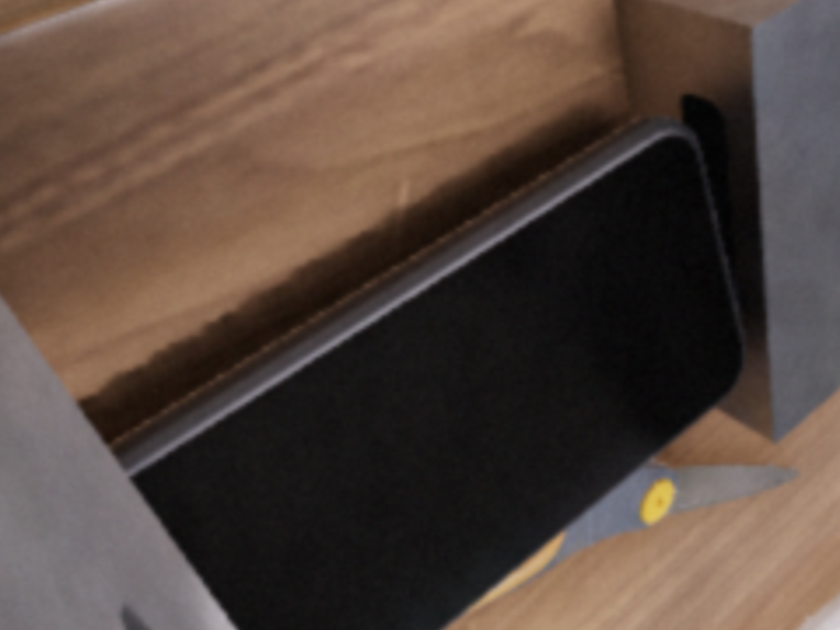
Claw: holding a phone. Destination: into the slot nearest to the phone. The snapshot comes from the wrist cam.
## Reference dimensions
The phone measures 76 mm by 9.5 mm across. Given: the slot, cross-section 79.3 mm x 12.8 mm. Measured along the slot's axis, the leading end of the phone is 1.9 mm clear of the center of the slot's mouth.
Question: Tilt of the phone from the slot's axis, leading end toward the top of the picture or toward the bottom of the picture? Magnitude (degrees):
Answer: 0°
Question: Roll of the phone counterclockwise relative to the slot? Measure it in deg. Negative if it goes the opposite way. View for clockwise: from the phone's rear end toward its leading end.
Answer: 9
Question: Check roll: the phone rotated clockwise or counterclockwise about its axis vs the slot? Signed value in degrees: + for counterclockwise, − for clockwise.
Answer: 9
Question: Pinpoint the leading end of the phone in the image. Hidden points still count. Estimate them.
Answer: [715, 246]
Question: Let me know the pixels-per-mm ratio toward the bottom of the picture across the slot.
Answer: 4.2
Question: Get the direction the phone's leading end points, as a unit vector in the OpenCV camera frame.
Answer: [0.74, -0.53, 0.42]
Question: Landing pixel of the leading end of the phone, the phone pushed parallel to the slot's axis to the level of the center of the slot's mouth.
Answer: [721, 242]
